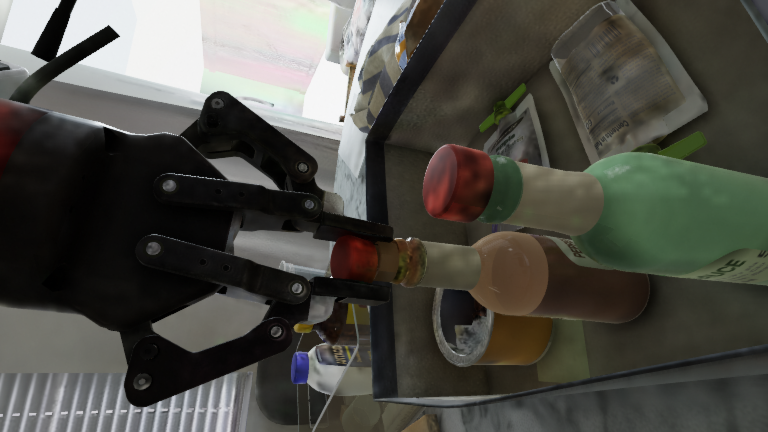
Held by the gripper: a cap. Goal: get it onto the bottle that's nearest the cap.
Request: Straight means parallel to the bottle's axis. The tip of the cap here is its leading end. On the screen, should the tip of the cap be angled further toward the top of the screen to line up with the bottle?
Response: Yes
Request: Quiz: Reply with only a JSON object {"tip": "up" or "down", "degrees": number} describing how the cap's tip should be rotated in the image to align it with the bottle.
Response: {"tip": "up", "degrees": 4.8}
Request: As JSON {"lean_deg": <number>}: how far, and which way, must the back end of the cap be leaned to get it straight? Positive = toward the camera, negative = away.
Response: {"lean_deg": -12.8}
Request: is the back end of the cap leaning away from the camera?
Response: no
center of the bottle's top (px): (373, 260)
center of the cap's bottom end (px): (364, 264)
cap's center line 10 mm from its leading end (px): (347, 261)
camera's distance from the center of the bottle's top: 20.4 cm
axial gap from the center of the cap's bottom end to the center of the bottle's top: 4.9 mm
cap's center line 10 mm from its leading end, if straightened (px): (345, 262)
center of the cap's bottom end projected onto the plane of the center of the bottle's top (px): (373, 265)
